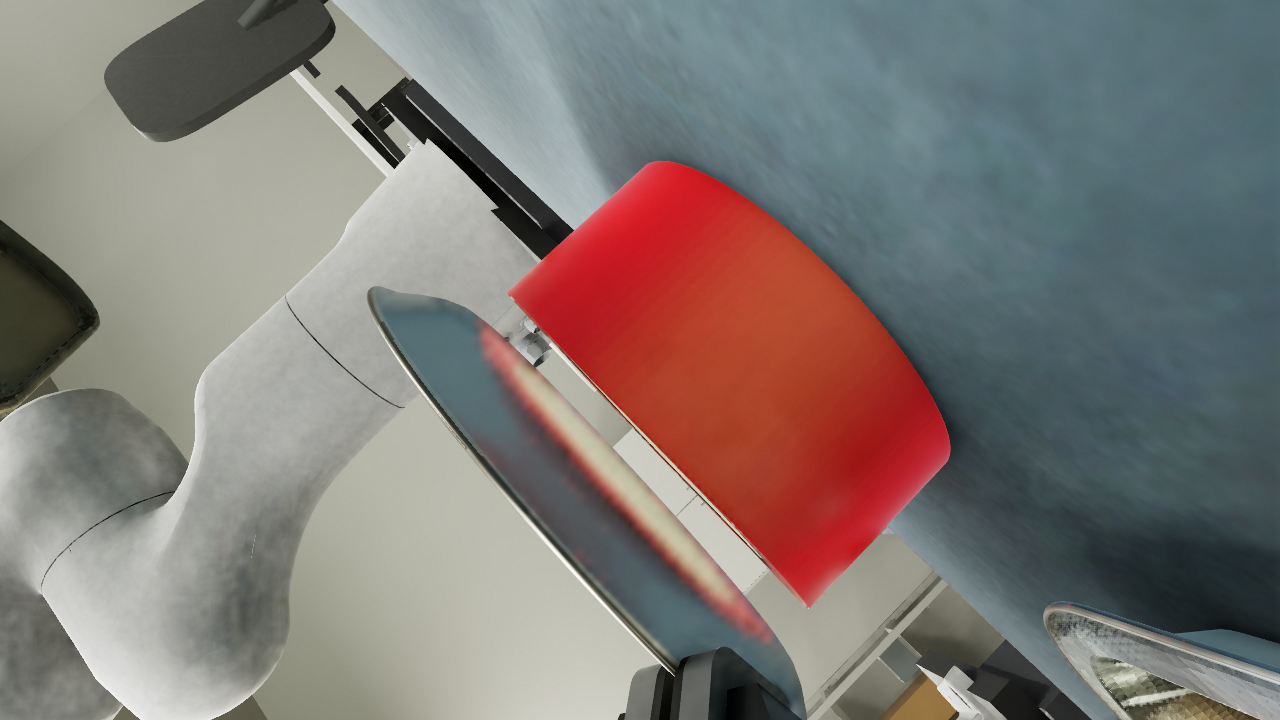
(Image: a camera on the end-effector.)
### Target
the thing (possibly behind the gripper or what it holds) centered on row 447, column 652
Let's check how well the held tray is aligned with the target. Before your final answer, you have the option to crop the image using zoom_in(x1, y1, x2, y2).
zoom_in(370, 80, 950, 660)
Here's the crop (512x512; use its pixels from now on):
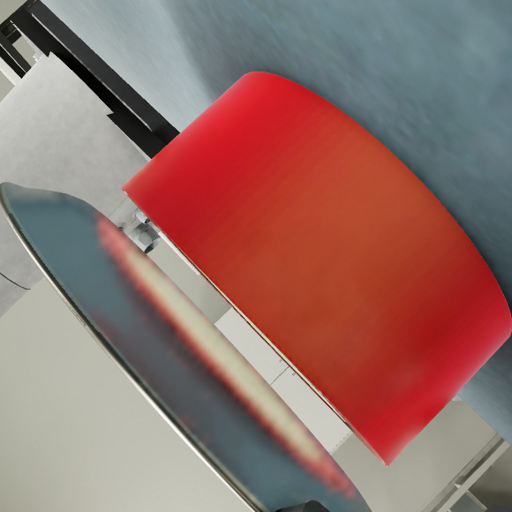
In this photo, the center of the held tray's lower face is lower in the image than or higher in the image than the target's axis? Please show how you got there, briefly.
Leading end at (228, 349), target at (249, 324)
Gap along the axis ≈ 8.6 mm
Pushed straight on, it lands at (251, 326)
Its miss has a component of 3.6 px toward the bottom of the picture
Scale that way ≈ 3.71 px/mm
Offset = 3.6 / 3.71 = 1.0 mm
=> Lower
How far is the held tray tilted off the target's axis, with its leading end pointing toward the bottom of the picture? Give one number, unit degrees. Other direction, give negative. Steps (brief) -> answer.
Leading end at (228, 349)
10 mm back along its center line: (200, 375)
If it were straight, that would be at (201, 376)
The difference has a component of 0.6 px toward the top of the picture
At about 3.81 px/mm, that's 0.6 / 3.81 = 0.2 mm
Its back end leans asin(0.2 / 10) = 1° that way, so its leading end points toward the bottom of the picture
=> 1
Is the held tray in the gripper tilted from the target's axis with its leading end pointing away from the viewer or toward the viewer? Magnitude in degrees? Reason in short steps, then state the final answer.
If it were straight, the held tray would be seen about 92° from end-on
It's seen about 93° from end-on
Its back end leans 93 - 92 = 1° away from the viewer, so its leading end points toward the viewer
=> Toward, 1 degree
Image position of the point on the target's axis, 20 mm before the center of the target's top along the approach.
(196, 375)
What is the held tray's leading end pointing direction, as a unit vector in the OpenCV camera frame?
[0.73, -0.68, 0.06]
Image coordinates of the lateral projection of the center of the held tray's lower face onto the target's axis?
(226, 346)
